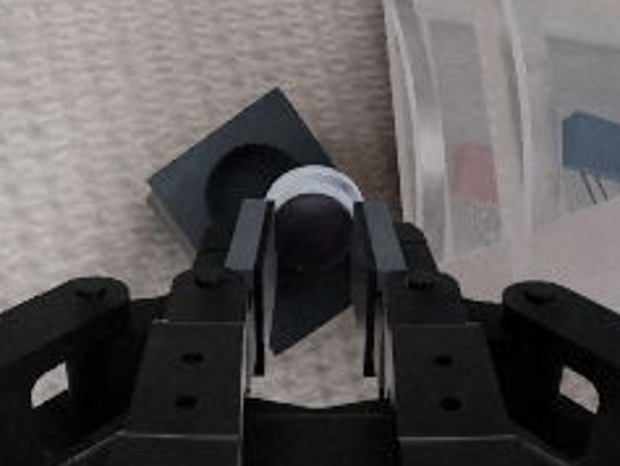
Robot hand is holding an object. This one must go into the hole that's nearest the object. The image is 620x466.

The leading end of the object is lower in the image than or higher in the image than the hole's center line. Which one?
Lower

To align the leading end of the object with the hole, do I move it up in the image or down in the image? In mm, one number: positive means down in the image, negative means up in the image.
-2.0

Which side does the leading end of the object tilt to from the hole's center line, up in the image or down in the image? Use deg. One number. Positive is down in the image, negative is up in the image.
-20

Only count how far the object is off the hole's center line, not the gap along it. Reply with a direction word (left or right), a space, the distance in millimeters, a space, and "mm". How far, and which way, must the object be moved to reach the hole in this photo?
left 13.7 mm

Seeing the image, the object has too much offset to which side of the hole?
The right
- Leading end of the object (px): (314, 210)
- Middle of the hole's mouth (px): (257, 196)
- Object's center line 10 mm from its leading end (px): (314, 230)
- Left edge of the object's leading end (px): (263, 209)

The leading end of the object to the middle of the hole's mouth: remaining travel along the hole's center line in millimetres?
Hard to tell from nearly end-on: roughly 3 to 22 mm. A look from the side would settle it.
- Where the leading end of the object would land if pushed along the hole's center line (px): (313, 204)
